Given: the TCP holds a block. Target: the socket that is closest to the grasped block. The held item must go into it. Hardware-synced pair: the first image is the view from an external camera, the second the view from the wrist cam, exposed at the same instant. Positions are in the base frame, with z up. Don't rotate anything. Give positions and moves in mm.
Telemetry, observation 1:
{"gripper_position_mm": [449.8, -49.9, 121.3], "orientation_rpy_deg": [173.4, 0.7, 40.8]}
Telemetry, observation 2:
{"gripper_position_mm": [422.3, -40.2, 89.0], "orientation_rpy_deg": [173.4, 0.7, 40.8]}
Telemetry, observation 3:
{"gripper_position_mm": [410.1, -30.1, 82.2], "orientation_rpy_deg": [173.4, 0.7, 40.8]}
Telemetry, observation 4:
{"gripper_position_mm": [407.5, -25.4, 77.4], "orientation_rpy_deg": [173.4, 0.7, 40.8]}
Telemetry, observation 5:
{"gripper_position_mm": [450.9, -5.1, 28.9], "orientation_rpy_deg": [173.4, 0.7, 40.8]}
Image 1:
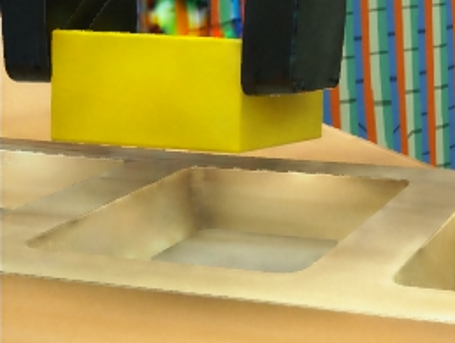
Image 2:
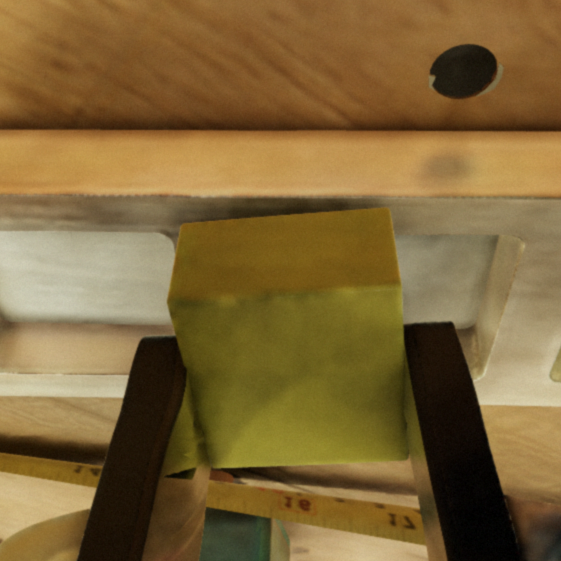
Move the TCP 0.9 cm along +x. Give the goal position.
[459.9, -5.1, 28.9]
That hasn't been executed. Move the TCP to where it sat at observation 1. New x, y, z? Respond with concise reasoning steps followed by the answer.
Now at [450.9, -5.1, 28.9]
Move by [-1.1, -44.8, 92.4]
x: 450.9 - 1.1 = 449.8
y: -5.1 - 44.8 = -49.9
z: 28.9 + 92.4 = 121.3
=> [449.8, -49.9, 121.3]
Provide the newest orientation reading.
[173.4, 0.7, 40.8]
